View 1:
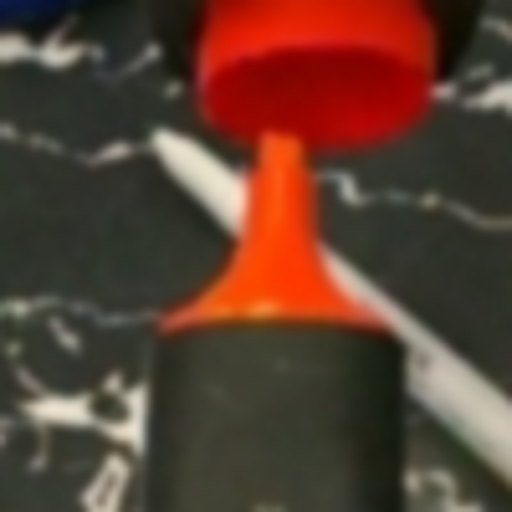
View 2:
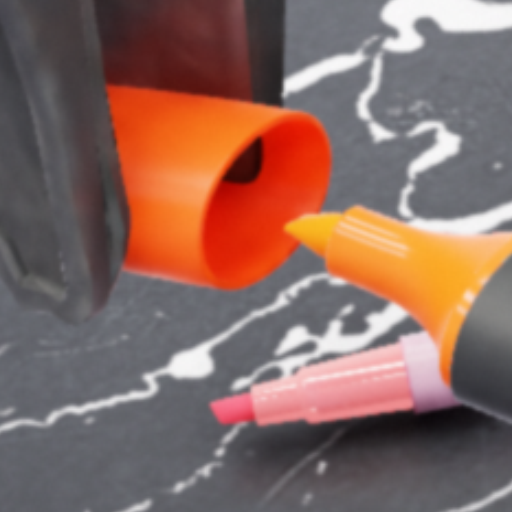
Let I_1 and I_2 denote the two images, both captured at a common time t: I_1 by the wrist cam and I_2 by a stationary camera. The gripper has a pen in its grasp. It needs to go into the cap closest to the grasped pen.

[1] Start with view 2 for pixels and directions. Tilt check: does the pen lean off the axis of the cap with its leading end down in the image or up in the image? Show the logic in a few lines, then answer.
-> Leading end at [293, 220]
20 mm back along its center line: [455, 285]
If it were straight, that would be at [456, 250]
The difference has a component of 35.0 px down in the image
At about 9.72 px/mm, that's 35.0 / 9.72 = 3.6 mm
Its tail end leans asin(3.6 / 20) = 10° that way, so its leading end points up in the image
Answer: Up

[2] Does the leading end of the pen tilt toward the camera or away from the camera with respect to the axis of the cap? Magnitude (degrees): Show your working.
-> If it were straight, the pen would be seen about 59° from end-on
It's seen about 65° from end-on
Its tail end leans 65 - 59 = 6° away from the camera, so its leading end points toward the camera
Answer: 6° toward

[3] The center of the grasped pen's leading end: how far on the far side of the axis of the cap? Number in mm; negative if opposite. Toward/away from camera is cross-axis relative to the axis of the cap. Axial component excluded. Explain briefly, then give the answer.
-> View 2: leading end at [293, 220], cap at [266, 200]
View 1: leading end at [282, 133], cap at [315, 99]
Let g be the gap along the axis, d the offset away from view 2's camera, and s the offset downward in view 2
s ≈ 1.6 mm
In view 2 it looks 3.1 mm out along the axis: 0.85 g + 0.52 d = 3.1
In view 1 it looks -3.6 mm across the axis (right is positive): 0.89 d - 0.45 s = -3.6
Solving: g = 5.6 mm, d = -3.2 mm
Answer: -3.2
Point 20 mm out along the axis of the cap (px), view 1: [312, 229]
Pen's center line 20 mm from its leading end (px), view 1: [277, 290]
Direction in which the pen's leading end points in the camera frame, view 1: [0.05, -0.93, 0.37]
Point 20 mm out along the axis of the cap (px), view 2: [427, 229]
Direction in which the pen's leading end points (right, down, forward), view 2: [-0.84, -0.33, 0.43]
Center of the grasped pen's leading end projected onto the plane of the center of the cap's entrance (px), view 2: [248, 212]
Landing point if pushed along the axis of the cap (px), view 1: [283, 98]
